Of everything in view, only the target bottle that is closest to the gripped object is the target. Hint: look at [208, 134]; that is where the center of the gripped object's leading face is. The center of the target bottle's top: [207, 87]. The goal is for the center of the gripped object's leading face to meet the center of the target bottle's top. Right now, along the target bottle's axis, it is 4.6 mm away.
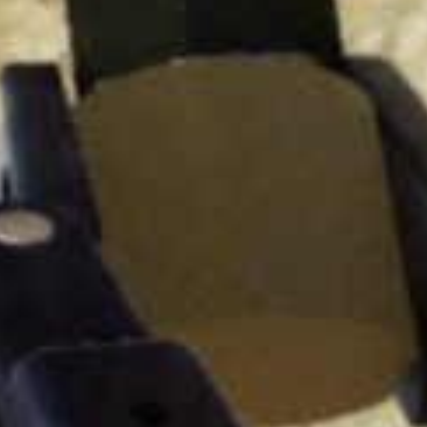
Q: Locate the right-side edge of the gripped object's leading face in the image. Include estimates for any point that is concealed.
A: [374, 115]

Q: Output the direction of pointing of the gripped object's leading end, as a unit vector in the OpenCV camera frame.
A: [0.00, -0.86, 0.52]

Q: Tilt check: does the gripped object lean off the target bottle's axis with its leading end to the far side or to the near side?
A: far side

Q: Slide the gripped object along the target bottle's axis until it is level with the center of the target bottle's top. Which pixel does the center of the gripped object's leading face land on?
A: [202, 89]

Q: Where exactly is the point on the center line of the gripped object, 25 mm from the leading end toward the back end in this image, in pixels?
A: [238, 375]

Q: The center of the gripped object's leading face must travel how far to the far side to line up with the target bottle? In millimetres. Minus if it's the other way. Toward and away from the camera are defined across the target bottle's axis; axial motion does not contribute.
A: -0.6
